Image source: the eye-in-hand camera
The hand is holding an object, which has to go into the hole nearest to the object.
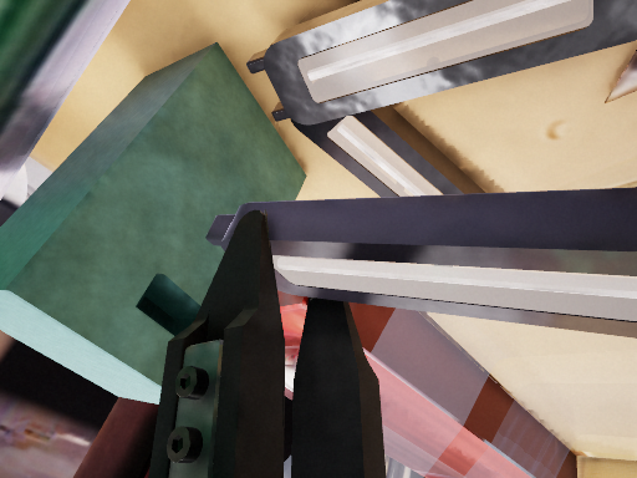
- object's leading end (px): (236, 248)
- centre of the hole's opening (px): (181, 315)
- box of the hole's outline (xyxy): [135, 269, 219, 357]
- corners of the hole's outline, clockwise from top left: (158, 269), (219, 322), (202, 357), (135, 306)
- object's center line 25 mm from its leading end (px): (300, 251)
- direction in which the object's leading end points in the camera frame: [-0.81, -0.02, 0.59]
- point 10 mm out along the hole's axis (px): (201, 315)
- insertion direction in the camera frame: [-0.83, 0.09, 0.55]
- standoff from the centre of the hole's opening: 29.6 mm
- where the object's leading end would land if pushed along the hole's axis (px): (173, 254)
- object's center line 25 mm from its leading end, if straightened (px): (302, 241)
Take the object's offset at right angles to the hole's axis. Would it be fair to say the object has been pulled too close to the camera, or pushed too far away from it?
pulled
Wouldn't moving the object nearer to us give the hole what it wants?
No
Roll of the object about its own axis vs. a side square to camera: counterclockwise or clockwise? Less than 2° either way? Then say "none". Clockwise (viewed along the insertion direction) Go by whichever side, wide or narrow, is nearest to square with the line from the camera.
clockwise
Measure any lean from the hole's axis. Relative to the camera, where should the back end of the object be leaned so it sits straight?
Away from the camera
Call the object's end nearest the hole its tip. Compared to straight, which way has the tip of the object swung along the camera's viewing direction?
Away from the camera
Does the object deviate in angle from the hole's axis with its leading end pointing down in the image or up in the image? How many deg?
6.4° up
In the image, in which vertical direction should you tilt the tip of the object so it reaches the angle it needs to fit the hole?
Down
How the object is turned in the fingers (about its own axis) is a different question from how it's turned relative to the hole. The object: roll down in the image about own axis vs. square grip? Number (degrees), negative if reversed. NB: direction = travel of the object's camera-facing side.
-8.2
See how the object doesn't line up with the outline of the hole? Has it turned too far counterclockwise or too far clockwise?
counterclockwise
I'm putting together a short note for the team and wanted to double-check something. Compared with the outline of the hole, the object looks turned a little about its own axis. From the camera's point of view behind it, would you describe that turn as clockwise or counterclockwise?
Counterclockwise
